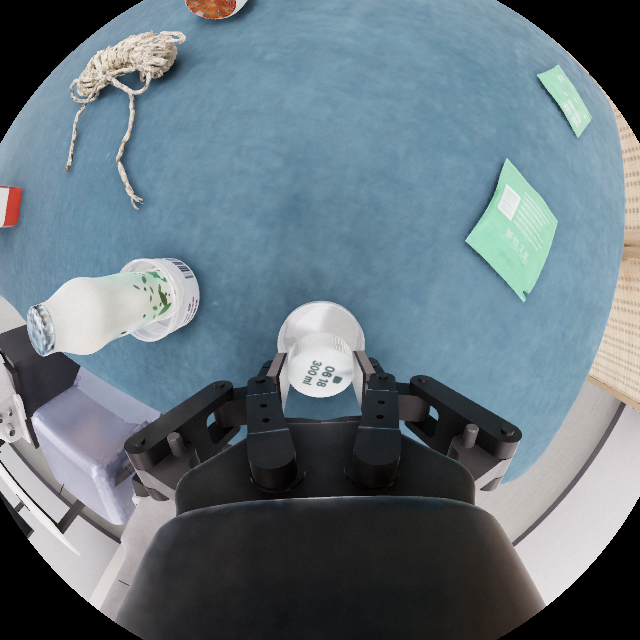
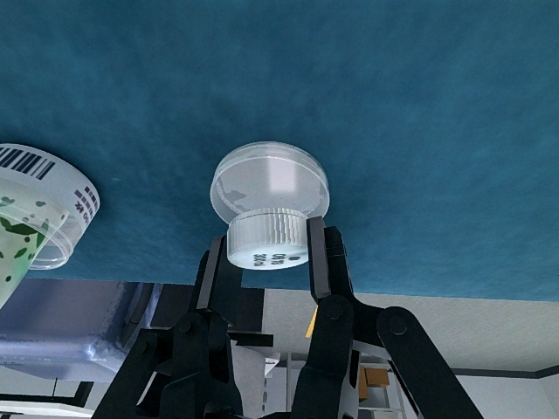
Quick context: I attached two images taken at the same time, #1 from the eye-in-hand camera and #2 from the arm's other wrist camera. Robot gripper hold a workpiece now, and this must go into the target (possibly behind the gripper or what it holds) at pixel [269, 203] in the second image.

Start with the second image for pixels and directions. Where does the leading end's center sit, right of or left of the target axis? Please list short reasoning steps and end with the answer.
Leading end at (269, 224), target at (269, 203)
Gap along the axis ≈ 11.0 mm
Pushed straight in, it lands at (271, 208)
Its miss has a component of 1.6 px right
Scale that way ≈ 1.95 px/mm
Offset = 1.6 / 1.95 = 0.8 mm
Final answer: Right
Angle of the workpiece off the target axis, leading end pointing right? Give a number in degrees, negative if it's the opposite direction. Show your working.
Leading end at (269, 224)
10 mm back along its center line: (270, 244)
If it were straight, that would be at (268, 241)
The difference has a component of 2.8 px right
At about 2.12 px/mm, that's 2.8 / 2.12 = 1.3 mm
Its rear end leans asin(1.3 / 10) = 7° that way, so its leading end points left
Final answer: -7
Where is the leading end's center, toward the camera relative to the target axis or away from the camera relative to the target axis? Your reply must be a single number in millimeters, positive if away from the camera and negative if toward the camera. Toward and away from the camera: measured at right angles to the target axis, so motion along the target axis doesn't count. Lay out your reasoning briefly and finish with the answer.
The second image: leading end at (269, 224), target at (269, 203)
The first image: leading end at (320, 357), target at (321, 346)
Let g be the gap along the axis, d the offset away from the second image's camera, and s the offset to the right in the second image
s ≈ 0.8 mm
In the second image it looks 10.4 mm out along the axis: 0.75 g + 0.67 d = 10.4
In the first image it looks 6.9 mm out along the axis: 0.33 g + 0.87 d + 0.36 s = 6.9
Solving: g = 10.7 mm, d = 3.5 mm
Final answer: 3.5
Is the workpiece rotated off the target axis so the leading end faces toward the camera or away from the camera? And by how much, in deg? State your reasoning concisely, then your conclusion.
If it were straight, the workpiece would be seen about 53° from end-on
It's seen about 67° from end-on
Its rear end leans 67 - 53 = 14° away from the camera, so its leading end points toward the camera
Final answer: Toward, 14 degrees
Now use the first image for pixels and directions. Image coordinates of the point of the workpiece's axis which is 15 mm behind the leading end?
(320, 372)
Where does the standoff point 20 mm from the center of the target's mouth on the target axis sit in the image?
(321, 357)
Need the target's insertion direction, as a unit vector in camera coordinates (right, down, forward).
[0.00, -0.23, 0.97]
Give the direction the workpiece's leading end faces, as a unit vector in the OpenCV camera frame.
[-0.02, -0.49, 0.87]
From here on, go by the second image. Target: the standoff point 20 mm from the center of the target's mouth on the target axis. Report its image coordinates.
(267, 235)
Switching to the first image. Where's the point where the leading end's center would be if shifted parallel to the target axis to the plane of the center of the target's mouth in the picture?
(320, 351)
